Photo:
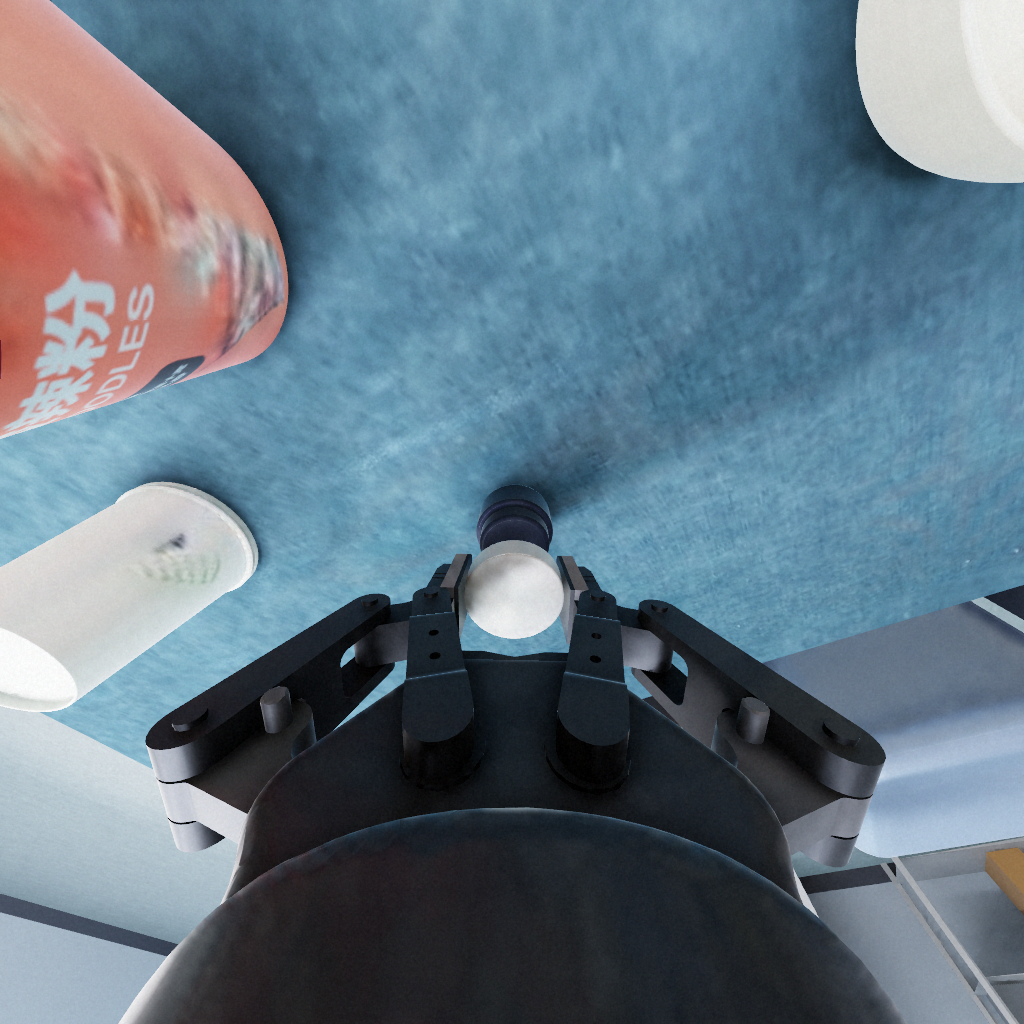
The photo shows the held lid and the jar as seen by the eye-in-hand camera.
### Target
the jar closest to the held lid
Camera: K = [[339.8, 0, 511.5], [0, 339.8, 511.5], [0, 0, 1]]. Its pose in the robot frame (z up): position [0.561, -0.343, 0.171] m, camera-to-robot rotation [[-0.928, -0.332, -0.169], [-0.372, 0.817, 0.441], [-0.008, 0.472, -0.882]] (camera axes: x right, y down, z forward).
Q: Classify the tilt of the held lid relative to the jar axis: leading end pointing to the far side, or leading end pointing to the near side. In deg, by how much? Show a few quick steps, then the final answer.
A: Leading end at [514, 581]
10 mm back along its center line: [514, 595]
If it were straight, that would be at [514, 597]
The difference has a component of 2.5 px to the near side
At about 1.89 px/mm, that's 2.5 / 1.89 = 1.3 mm
Its tail end leans asin(1.3 / 10) = 7° that way, so its leading end points to the far side
Answer: 7 deg to the far side
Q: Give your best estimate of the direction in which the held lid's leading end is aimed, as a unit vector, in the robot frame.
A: [-0.05, 0.13, -0.99]
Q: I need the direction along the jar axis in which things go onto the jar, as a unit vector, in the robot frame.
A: [0.00, 0.00, -1.00]
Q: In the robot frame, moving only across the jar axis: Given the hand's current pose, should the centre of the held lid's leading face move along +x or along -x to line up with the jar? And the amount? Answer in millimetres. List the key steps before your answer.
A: Move right ≈ 0.2 mm, along [-0.93, -0.37, 0.00]
Move to the far side ≈ -2.0 mm, along [-0.37, 0.93, 0.00]
x: 0.2 × -0.93 + -2.0 × -0.37 = 0.6 mm
Answer: 0.6 mm +x
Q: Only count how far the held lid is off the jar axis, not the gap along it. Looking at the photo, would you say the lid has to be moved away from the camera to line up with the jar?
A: No
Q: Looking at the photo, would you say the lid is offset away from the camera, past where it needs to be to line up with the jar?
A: Yes
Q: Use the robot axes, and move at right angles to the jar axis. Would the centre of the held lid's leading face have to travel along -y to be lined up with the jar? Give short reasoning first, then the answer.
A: Move right ≈ 0.2 mm, along [-0.93, -0.37, 0.00]
Move to the far side ≈ -2.0 mm, along [-0.37, 0.93, 0.00]
y: 0.2 × -0.37 + -2.0 × 0.93 = -1.9 mm
Answer: yes
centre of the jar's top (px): [514, 547]
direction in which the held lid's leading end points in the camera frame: [0.01, -0.35, 0.94]
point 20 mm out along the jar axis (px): [514, 573]
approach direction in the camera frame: [0.01, -0.47, 0.88]
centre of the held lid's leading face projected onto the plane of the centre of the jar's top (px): [514, 550]
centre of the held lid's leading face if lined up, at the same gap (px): [514, 578]
